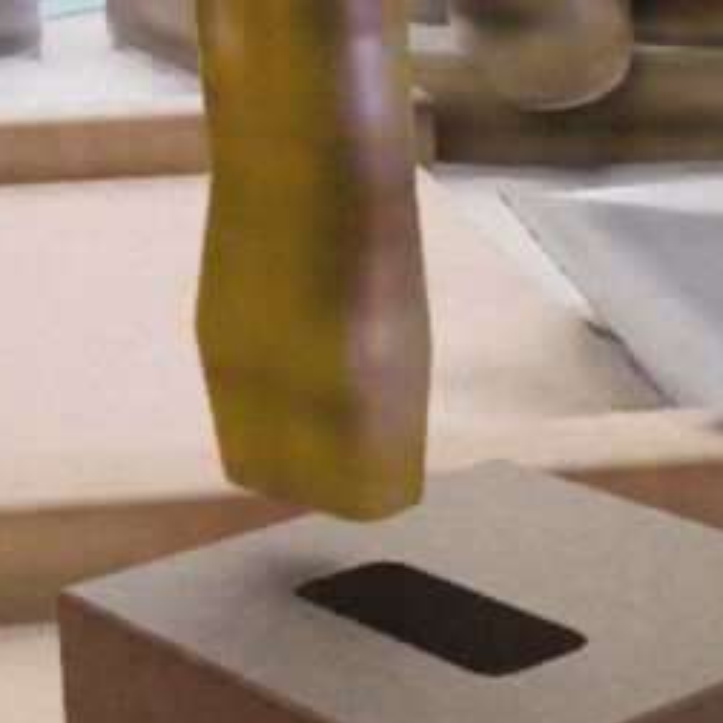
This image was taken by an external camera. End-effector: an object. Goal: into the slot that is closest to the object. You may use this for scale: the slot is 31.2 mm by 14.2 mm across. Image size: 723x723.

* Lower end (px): (322, 498)
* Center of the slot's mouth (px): (436, 614)
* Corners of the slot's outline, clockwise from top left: (281, 590), (387, 556), (601, 641), (493, 681)
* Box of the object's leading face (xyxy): [216, 463, 432, 536]
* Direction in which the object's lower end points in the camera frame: [0.08, 0.92, 0.38]
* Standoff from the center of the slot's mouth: 7.8 mm
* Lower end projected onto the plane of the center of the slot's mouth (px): (324, 569)

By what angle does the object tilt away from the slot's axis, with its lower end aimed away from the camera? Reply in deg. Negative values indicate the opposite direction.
3

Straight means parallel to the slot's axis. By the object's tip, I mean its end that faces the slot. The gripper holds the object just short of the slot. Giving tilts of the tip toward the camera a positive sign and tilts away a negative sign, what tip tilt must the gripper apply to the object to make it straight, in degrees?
+3°

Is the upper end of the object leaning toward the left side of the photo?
Yes

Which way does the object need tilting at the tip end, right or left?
Left

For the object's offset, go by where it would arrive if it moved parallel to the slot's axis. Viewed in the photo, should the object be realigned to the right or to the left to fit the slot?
Right

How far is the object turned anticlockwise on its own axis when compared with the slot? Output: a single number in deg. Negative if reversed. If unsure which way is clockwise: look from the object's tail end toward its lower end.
7

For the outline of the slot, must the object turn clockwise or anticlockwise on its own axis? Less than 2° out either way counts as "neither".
Clockwise

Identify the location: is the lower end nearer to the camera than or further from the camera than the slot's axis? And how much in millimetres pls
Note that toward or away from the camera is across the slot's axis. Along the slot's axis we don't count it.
Further, 13.0 mm
